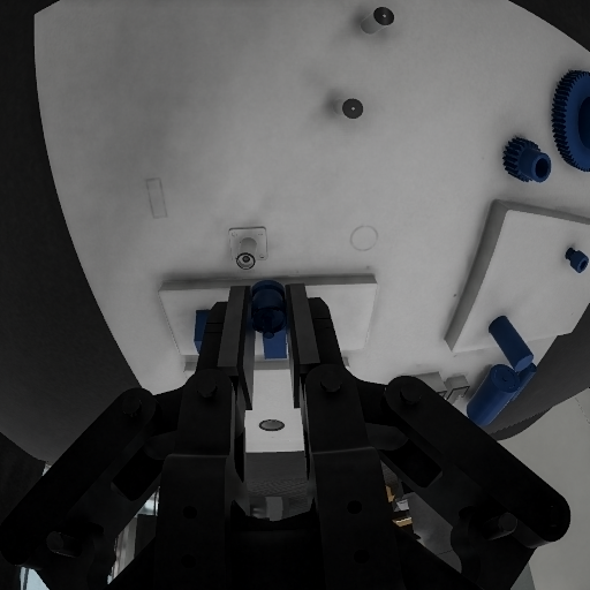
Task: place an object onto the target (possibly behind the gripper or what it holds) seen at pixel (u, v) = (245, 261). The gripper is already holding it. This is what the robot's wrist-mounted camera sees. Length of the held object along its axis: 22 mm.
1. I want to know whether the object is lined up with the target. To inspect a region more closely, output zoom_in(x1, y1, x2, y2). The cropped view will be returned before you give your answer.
zoom_in(190, 210, 310, 330)
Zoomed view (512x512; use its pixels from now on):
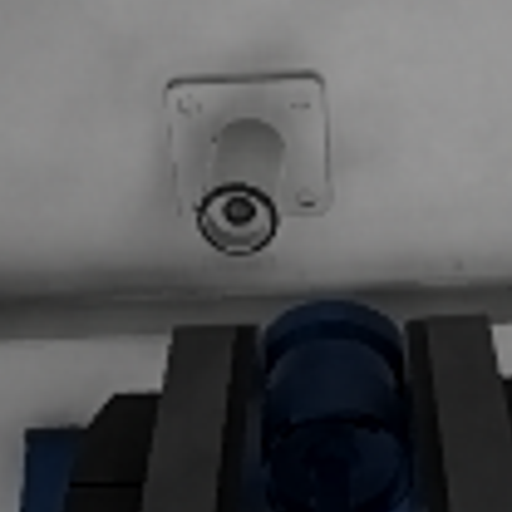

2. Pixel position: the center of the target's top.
(237, 222)

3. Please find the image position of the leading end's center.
(332, 363)

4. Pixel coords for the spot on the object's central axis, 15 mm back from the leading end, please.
(332, 475)

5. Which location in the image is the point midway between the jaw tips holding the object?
(338, 462)

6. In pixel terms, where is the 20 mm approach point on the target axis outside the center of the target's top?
(219, 336)

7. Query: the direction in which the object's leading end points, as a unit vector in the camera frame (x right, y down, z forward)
[-0.07, -0.60, 0.80]

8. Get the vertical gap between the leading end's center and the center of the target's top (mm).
21 mm

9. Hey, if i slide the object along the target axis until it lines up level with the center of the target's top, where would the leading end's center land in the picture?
(336, 238)

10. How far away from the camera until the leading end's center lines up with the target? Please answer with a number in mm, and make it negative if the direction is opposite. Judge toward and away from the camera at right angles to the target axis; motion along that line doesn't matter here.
-1

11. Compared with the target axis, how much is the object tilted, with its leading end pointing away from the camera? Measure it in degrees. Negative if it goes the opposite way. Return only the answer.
1

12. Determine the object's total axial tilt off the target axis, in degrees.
1°
